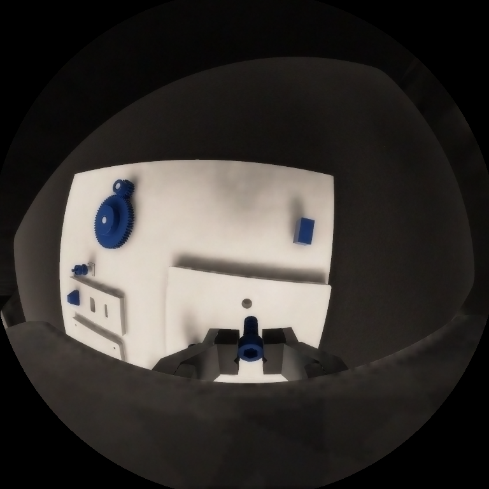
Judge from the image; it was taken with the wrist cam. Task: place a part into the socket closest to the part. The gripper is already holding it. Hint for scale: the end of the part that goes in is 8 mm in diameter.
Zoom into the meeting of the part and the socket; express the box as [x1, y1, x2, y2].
[200, 270, 300, 370]
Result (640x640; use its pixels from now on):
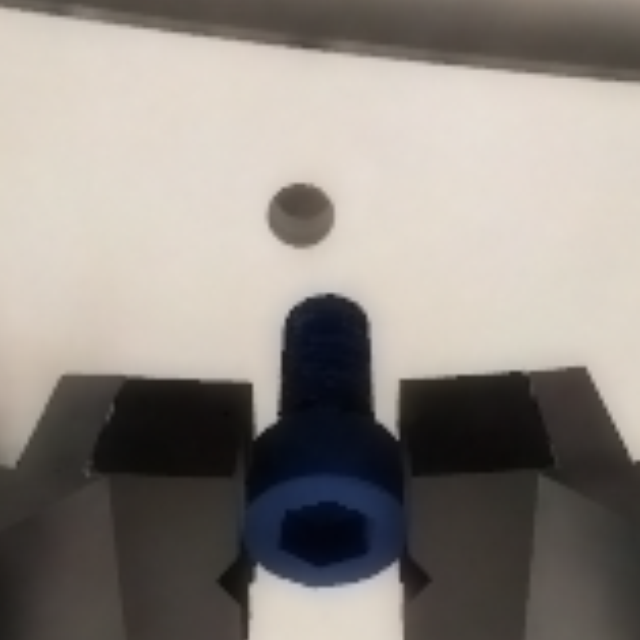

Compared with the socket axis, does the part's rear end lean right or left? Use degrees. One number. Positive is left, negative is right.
-1

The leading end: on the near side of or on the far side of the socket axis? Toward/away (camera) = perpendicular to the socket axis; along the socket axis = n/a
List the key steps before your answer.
Leading end at (326, 325), socket at (300, 215)
Gap along the axis ≈ 47.1 mm
Pushed straight in, it lands at (327, 196)
Its miss has a component of 19.9 px to the near side
Scale that way ≈ 7.04 px/mm
Offset = 19.9 / 7.04 = 2.8 mm
Answer: near side

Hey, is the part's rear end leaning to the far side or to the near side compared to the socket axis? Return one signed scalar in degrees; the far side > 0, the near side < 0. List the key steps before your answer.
Leading end at (326, 325)
20 mm back along its center line: (326, 463)
If it were straight, that would be at (325, 418)
The difference has a component of 48.1 px to the far side
At about 10.9 px/mm, that's 48.1 / 10.9 = 4.4 mm
Its rear end leans asin(4.4 / 20) = 13° that way, so its leading end points to the near side
Answer: 13

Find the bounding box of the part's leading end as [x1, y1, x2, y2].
[283, 290, 369, 359]

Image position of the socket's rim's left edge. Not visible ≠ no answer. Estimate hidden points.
(267, 213)

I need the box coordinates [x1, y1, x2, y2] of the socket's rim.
[267, 184, 334, 246]

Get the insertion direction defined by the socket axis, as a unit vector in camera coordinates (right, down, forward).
[0.04, 0.05, 1.00]

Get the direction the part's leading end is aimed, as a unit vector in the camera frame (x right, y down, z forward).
[0.03, -0.17, 0.99]

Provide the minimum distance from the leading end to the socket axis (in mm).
4.4
